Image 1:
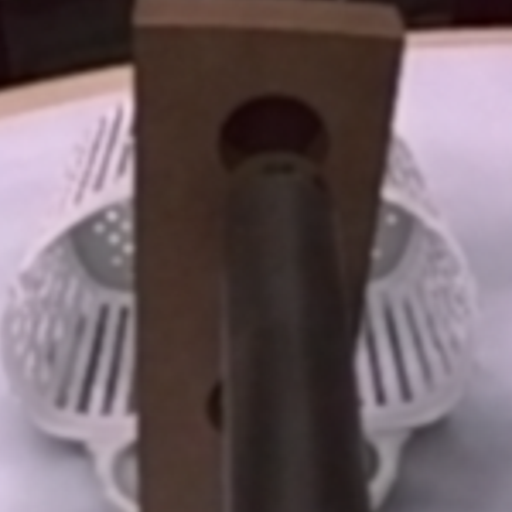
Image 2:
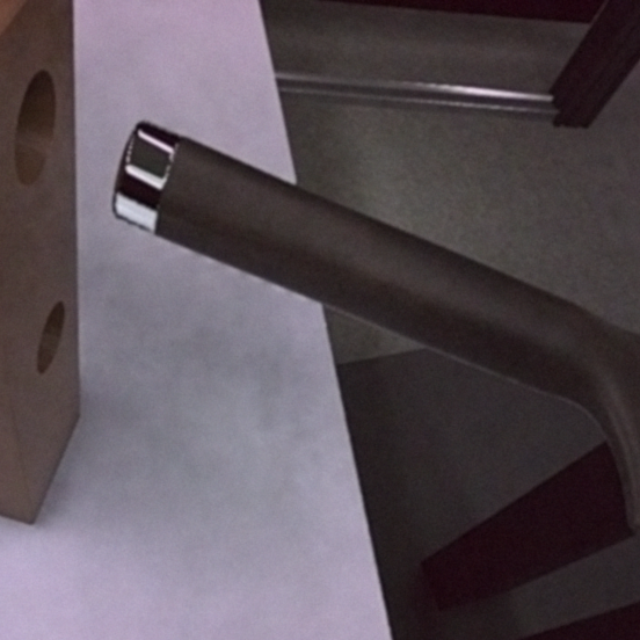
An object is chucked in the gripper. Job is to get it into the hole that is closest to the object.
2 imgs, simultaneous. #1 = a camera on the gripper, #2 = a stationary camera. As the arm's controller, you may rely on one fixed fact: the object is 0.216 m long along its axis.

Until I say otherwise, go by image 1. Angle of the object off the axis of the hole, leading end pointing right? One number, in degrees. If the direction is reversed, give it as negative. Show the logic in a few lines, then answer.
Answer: Leading end at (277, 195)
50 mm back along its center line: (291, 378)
If it were straight, that would be at (294, 357)
The difference has a component of 4.7 px left
At about 7.38 px/mm, that's 4.7 / 7.38 = 0.6 mm
Its tail end leans asin(0.6 / 50) = 1° that way, so its leading end points right
=> +1
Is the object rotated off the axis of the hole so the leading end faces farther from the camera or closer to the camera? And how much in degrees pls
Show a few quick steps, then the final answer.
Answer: If it were straight, the object would be seen about 27° from end-on
It's seen about 31° from end-on
Its tail end leans 31 - 27 = 4° farther from the camera, so its leading end points closer to the camera
=> closer, 4 degrees
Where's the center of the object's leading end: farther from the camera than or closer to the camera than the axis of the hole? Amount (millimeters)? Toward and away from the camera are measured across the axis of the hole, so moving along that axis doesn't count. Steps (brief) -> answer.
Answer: Image 1: leading end at (277, 195), hole at (273, 143)
Image 2: leading end at (124, 168), hole at (36, 129)
Let g be the gap along the axis, d the offset away from image 1's camera, and s the offset to the right in image 1
s ≈ -0.4 mm
In image 1 it looks 9.1 mm out along the axis: 0.41 g + 0.91 d = 9.1
In image 2 it looks 16.9 mm out along the axis: 0.95 g + 0.25 d + 0.21 s = 16.9
Solving: g = 17.3 mm, d = 2.2 mm
=> farther, 2.2 mm
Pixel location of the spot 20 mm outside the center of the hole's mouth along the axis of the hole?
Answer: (279, 190)
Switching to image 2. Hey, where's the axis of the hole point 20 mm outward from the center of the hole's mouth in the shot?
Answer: (139, 162)
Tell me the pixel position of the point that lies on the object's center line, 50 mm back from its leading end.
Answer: (367, 261)
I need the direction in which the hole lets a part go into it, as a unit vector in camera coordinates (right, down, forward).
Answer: [-0.96, -0.29, -0.03]
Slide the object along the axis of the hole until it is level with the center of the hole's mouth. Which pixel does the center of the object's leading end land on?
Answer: (36, 140)
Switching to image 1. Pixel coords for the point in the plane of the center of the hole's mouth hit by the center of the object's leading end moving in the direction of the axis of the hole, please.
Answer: (272, 154)
